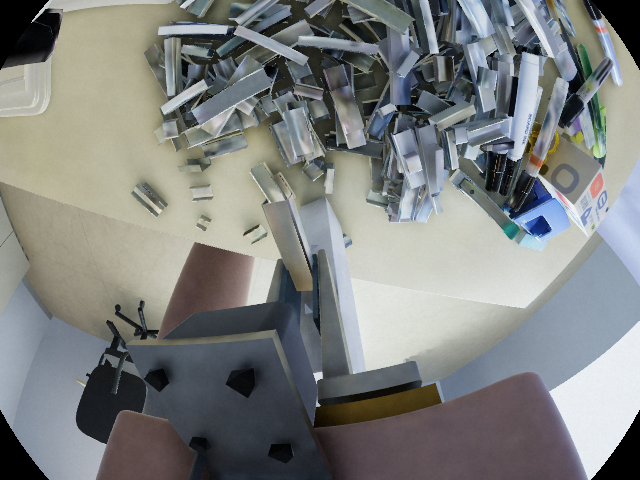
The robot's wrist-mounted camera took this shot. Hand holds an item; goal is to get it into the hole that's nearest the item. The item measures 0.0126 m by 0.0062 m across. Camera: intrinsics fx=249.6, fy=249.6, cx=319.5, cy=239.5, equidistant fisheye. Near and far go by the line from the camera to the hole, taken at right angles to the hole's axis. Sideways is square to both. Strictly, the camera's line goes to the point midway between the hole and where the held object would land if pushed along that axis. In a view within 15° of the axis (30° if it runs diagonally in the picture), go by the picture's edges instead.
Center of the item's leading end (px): (307, 286)
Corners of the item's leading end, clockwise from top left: (297, 283), (320, 281), (318, 290), (294, 291)
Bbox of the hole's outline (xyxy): [304, 296, 328, 314]
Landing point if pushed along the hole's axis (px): (320, 302)
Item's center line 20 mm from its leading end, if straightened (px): (288, 262)
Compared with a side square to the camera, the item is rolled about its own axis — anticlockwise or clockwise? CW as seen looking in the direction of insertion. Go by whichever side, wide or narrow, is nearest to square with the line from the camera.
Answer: Clockwise
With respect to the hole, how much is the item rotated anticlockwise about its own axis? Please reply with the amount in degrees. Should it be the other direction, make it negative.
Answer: -10
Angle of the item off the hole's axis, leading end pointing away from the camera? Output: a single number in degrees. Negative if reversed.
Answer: -4
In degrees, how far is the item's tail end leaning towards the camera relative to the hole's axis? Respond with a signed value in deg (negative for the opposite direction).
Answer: -4
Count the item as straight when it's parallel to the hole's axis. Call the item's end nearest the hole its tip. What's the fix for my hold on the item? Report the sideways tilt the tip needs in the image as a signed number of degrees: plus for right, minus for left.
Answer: 14°
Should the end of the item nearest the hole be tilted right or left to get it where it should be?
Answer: right
